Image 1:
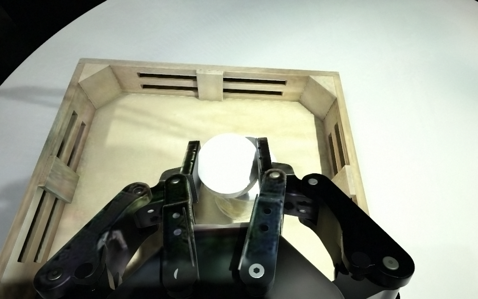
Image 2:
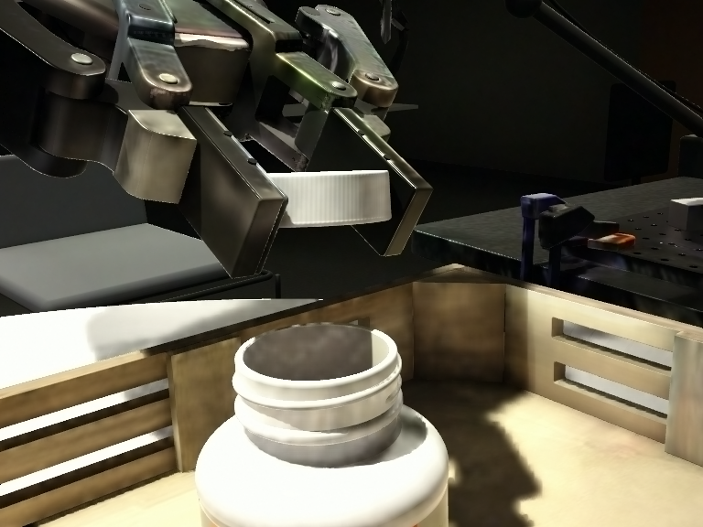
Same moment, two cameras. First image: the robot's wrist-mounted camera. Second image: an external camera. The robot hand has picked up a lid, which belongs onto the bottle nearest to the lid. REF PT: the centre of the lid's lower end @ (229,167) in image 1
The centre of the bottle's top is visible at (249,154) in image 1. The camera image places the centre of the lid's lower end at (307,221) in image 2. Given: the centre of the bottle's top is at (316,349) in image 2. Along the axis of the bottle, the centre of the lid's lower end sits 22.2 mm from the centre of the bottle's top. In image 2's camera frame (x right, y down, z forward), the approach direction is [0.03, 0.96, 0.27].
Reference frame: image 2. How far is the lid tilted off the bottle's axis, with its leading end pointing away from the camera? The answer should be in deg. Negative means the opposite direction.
-9

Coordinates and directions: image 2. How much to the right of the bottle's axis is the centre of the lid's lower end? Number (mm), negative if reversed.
-0.6

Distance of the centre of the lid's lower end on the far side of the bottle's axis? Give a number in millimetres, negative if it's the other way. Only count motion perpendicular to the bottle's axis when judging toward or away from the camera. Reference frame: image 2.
26.8

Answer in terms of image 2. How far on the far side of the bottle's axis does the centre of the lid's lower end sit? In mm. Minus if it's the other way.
26.8
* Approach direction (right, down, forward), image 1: [-0.06, 0.48, 0.88]
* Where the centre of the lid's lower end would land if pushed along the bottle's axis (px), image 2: (311,309)
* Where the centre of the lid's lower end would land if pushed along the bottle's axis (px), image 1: (228,180)
